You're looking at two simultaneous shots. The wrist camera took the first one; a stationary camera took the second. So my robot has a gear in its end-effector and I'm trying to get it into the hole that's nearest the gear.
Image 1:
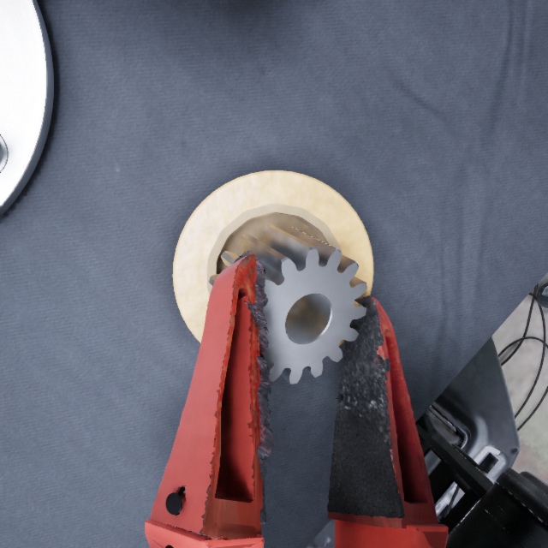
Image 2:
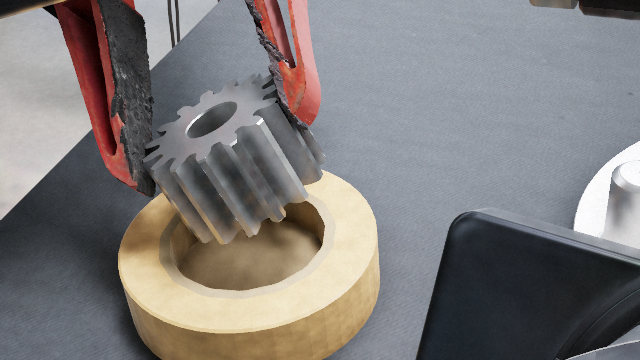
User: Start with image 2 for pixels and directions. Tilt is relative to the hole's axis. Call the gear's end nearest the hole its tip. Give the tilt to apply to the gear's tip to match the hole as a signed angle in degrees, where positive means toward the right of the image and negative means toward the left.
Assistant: -20.8°
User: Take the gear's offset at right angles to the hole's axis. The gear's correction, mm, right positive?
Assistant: -5 mm
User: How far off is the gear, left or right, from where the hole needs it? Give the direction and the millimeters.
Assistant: 5 mm right
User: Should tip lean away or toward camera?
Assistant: away
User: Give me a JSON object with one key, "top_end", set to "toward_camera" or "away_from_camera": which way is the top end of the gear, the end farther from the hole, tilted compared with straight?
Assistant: {"top_end": "away_from_camera"}
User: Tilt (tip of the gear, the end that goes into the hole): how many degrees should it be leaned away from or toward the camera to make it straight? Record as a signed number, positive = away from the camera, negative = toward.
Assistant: 8.9°
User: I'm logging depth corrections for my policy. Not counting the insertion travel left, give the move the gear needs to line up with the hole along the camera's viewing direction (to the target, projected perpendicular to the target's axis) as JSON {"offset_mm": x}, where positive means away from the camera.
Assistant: {"offset_mm": -4}
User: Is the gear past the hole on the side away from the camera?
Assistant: Yes
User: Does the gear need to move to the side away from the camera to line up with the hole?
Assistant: No
